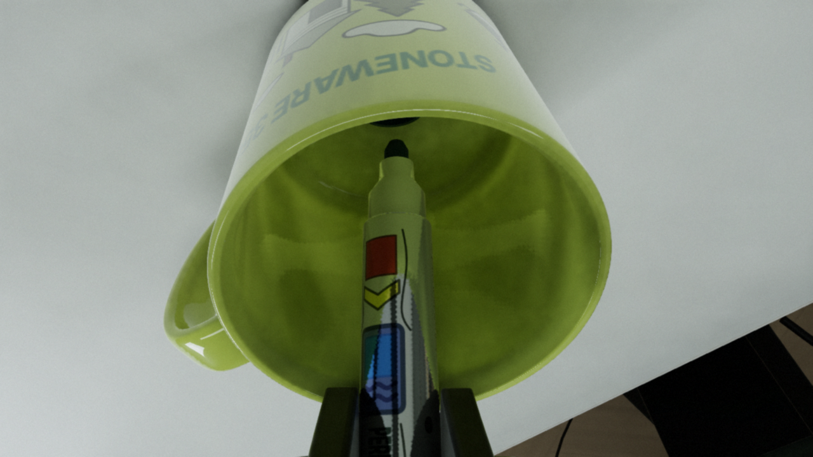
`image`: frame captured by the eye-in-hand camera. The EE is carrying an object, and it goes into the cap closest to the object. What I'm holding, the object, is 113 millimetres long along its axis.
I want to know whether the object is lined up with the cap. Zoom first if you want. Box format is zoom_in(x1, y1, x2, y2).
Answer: zoom_in(310, 60, 510, 260)
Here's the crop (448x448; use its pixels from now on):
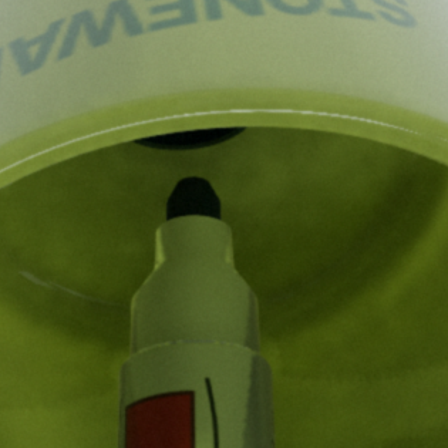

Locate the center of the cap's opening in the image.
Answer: (184, 115)

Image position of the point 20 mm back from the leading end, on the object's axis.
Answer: (195, 332)

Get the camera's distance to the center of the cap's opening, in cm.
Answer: 17.8 cm

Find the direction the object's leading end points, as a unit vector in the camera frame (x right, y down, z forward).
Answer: [-0.02, -0.92, 0.39]

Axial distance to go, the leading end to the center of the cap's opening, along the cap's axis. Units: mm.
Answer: 11 mm

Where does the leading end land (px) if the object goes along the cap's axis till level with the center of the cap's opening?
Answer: (186, 101)

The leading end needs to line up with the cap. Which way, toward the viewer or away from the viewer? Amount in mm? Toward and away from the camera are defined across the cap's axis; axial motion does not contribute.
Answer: Away, 3 mm

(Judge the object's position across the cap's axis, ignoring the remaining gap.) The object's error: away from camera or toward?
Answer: Toward the camera.

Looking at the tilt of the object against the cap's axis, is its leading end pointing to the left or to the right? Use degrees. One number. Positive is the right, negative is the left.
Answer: 3

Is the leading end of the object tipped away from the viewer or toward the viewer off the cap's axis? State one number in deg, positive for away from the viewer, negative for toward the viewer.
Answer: 4

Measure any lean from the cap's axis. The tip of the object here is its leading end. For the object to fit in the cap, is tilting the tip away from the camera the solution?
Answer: No

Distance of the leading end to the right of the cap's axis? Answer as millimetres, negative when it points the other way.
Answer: 0
